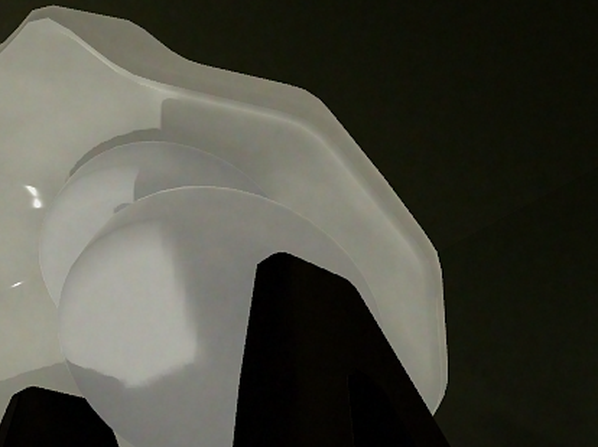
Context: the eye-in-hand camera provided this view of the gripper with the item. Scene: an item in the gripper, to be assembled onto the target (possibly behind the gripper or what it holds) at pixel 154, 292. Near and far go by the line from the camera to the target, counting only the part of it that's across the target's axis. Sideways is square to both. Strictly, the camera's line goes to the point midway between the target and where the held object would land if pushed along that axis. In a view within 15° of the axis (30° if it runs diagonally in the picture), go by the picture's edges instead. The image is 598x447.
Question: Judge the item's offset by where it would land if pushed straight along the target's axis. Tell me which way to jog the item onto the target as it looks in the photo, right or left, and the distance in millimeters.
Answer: Left, 12.1 millimeters

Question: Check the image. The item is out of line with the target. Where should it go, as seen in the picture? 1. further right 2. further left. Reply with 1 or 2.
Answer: 2

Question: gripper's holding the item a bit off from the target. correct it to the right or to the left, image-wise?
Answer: to the left

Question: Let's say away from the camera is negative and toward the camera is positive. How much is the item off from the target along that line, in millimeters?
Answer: +19.4 mm

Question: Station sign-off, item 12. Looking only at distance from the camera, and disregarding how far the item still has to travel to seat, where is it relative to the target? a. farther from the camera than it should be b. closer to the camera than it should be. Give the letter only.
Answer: b
